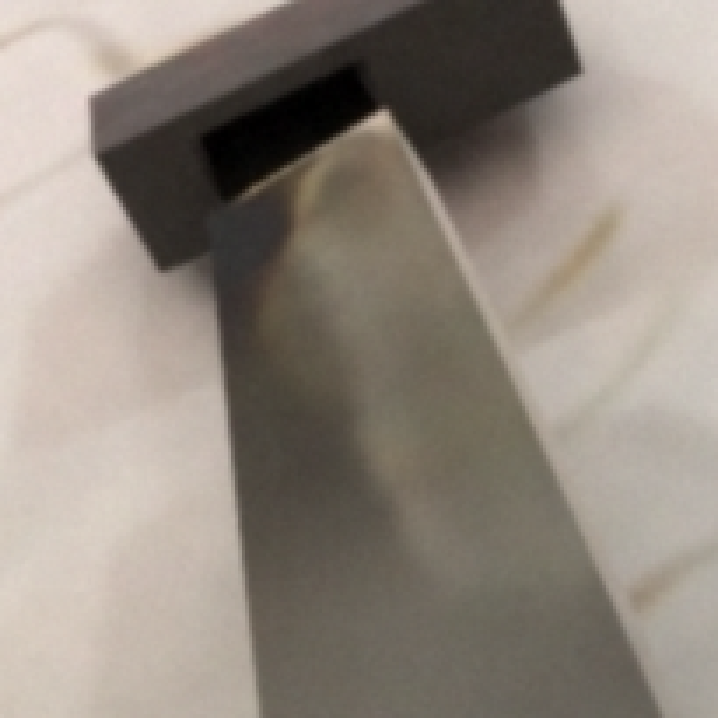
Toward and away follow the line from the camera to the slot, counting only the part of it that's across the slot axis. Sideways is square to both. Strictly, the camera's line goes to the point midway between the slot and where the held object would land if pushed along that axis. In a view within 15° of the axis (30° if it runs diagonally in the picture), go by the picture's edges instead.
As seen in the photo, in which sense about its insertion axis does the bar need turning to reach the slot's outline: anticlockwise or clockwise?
clockwise

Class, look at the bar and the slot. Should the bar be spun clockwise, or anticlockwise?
clockwise

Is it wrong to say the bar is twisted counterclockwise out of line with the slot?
No

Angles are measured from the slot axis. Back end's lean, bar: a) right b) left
b

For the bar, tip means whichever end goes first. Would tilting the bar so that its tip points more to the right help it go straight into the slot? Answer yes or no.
no

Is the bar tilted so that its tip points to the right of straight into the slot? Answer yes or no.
yes
